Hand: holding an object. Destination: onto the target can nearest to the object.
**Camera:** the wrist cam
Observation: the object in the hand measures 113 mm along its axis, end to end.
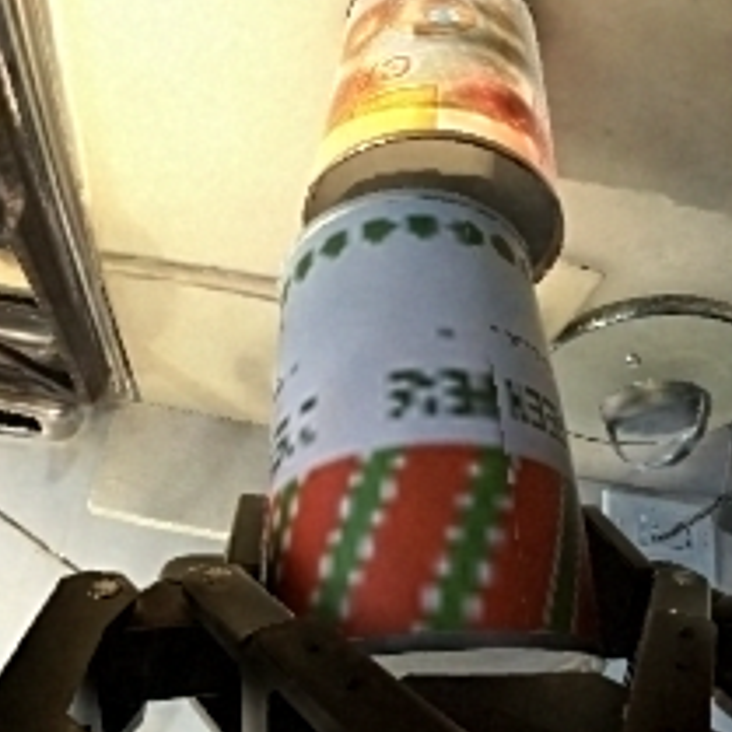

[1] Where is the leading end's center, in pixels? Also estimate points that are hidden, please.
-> (406, 287)
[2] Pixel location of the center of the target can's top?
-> (432, 236)
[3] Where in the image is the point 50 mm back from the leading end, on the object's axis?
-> (418, 434)
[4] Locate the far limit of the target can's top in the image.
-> (425, 313)
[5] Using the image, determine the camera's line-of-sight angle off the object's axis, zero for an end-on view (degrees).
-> 47°
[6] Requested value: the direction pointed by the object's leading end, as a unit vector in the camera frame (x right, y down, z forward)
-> [0.03, -0.82, 0.57]
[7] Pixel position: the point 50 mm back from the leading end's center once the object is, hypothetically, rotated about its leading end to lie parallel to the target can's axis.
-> (390, 442)
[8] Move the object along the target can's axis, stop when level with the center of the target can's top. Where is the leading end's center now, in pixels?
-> (408, 266)
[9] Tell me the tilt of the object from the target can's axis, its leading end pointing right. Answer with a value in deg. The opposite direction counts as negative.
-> -8
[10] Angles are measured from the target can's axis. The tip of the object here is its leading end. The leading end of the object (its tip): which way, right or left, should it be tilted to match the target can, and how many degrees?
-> Right, 8°
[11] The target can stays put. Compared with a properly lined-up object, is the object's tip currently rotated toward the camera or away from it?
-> The tip is rotated 6° away from the camera.
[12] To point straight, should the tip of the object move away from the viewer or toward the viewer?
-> toward
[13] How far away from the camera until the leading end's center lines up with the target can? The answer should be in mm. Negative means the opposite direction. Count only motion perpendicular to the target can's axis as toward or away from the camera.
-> -14.3
